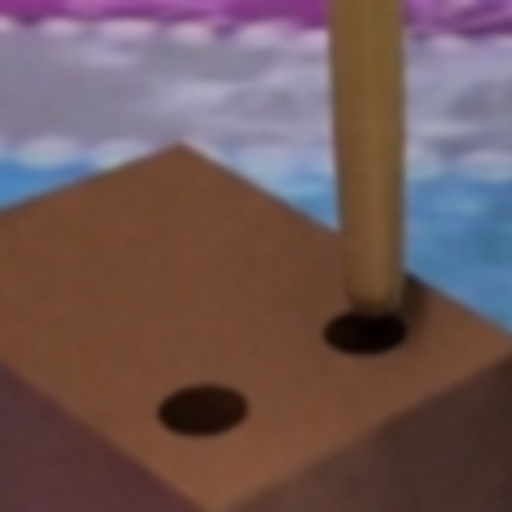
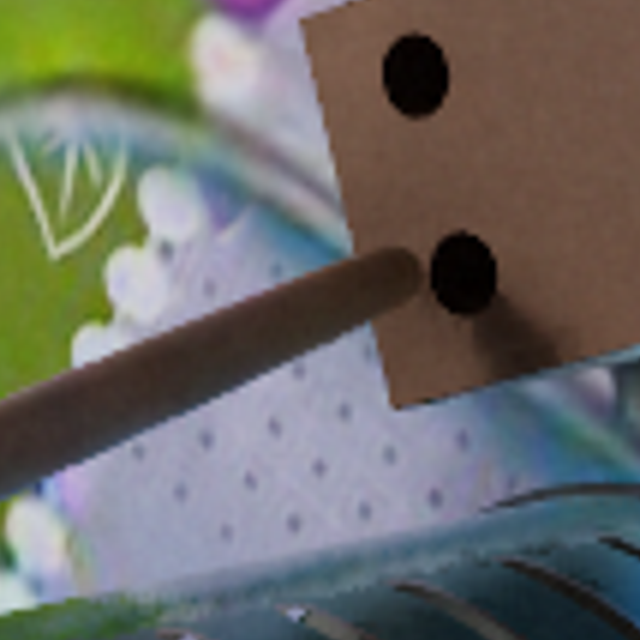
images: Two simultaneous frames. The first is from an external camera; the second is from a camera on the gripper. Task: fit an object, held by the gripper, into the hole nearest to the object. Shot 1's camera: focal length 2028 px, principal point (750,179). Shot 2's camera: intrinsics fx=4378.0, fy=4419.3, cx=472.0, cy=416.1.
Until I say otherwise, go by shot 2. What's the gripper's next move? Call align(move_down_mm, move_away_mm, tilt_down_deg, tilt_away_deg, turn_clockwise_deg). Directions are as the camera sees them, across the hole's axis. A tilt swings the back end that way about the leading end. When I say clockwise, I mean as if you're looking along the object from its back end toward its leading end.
align(1.1, -2.8, -7, 11, 0)
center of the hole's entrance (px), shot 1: (365,332)
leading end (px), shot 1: (374,313)
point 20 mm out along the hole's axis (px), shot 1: (363,115)
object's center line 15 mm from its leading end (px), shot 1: (369,131)
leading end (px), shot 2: (404,269)
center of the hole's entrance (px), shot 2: (463,274)
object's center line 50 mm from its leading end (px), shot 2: (95,408)
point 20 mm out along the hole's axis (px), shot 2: (303,302)
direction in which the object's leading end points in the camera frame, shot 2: [0.41, -0.22, 0.89]
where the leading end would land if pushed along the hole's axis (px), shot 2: (433,265)
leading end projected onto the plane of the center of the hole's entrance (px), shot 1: (374,352)
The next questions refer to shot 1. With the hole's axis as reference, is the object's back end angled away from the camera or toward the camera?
away
